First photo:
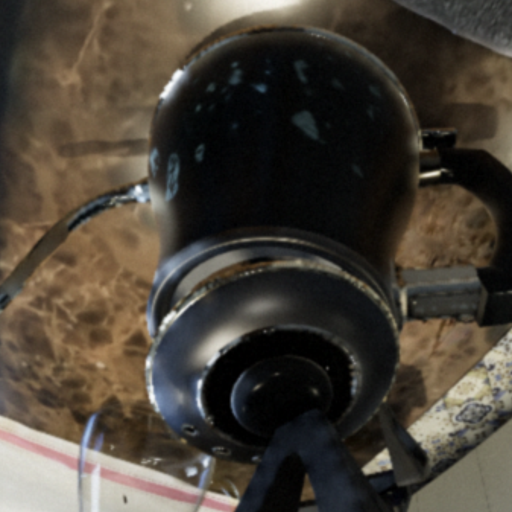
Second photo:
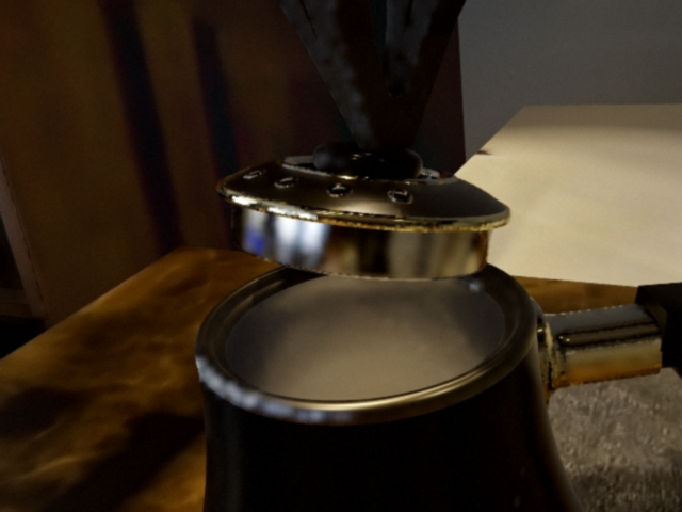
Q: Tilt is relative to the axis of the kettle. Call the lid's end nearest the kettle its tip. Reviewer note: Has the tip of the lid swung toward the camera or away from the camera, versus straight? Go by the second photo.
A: The tip has swung 10° toward the camera.
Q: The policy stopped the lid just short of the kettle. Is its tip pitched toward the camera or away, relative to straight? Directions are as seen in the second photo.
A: Its tip is pitched toward the camera.
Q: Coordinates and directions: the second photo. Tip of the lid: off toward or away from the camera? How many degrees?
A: Toward, 10°
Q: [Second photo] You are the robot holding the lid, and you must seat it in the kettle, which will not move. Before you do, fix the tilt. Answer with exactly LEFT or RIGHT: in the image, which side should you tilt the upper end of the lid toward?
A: LEFT
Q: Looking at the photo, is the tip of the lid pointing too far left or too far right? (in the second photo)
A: It's pointing too far left.
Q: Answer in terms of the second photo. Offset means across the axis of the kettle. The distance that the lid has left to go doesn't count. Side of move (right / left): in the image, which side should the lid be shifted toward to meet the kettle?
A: Left
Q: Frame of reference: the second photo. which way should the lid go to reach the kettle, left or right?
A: left
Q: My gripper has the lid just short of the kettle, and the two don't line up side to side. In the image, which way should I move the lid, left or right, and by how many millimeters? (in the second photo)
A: Left, 1 mm
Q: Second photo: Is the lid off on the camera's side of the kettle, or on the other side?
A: the other side
